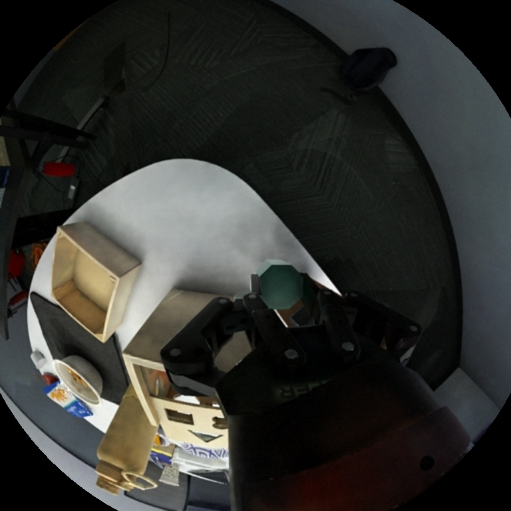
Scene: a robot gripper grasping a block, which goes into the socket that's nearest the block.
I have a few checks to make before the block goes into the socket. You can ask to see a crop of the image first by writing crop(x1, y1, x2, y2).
crop(210, 230, 350, 370)
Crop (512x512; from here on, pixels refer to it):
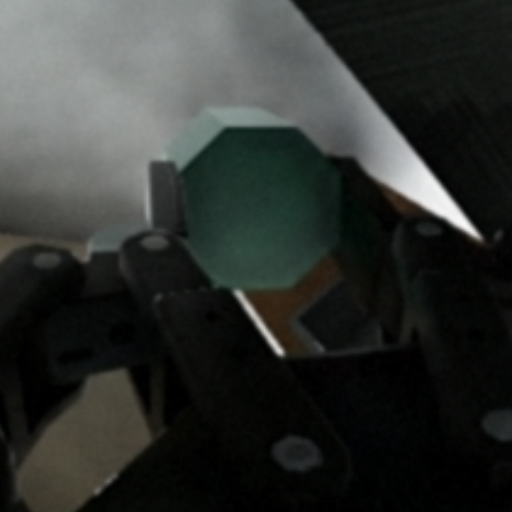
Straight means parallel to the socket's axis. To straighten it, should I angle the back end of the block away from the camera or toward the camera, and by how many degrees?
Toward the camera, 7 degrees
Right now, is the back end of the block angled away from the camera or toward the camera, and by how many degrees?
Away from the camera, 7 degrees
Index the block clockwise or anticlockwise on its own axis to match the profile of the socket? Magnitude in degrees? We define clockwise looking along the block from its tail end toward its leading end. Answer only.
3° anticlockwise
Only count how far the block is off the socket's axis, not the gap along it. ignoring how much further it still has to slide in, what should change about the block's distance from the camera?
make it closer
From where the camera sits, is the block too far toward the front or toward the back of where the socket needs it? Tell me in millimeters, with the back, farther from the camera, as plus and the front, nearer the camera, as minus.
+9.3 mm
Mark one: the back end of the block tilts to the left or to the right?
left
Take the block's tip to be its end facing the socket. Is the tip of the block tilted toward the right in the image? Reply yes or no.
yes
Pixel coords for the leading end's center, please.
(296, 240)
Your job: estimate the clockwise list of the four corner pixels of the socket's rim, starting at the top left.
(296, 318), (400, 228), (480, 282), (355, 392)
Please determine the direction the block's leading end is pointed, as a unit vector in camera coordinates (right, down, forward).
[0.69, 0.71, 0.11]
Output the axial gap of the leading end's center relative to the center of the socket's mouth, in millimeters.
25.0
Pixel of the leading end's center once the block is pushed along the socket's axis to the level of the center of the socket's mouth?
(346, 304)
